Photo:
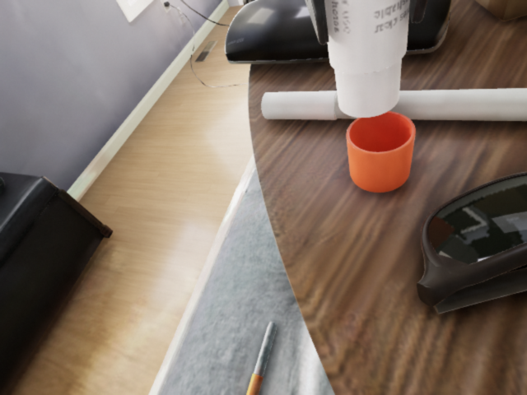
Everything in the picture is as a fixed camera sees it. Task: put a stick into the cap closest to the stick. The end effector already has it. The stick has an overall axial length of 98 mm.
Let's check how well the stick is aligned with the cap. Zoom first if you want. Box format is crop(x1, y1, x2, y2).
crop(200, 0, 430, 230)
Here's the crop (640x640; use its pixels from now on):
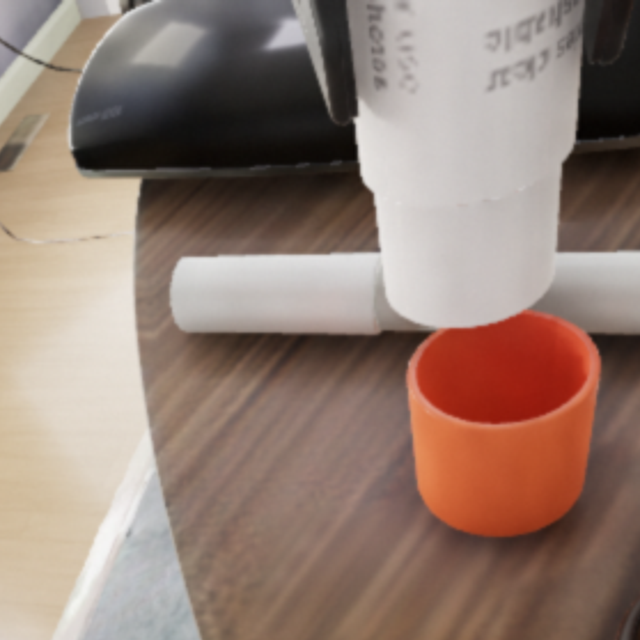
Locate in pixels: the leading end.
(467, 277)
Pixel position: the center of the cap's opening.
(500, 366)
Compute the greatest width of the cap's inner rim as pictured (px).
176
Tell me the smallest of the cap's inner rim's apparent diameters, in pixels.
109
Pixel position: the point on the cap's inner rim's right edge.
(591, 359)
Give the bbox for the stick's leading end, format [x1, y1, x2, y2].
[386, 231, 554, 328]
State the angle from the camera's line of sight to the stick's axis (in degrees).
55.5
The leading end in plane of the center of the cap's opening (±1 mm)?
no
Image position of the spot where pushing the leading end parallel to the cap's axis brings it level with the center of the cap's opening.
(468, 327)
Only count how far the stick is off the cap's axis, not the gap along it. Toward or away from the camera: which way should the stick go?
Toward the camera
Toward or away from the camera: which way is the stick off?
Away from the camera
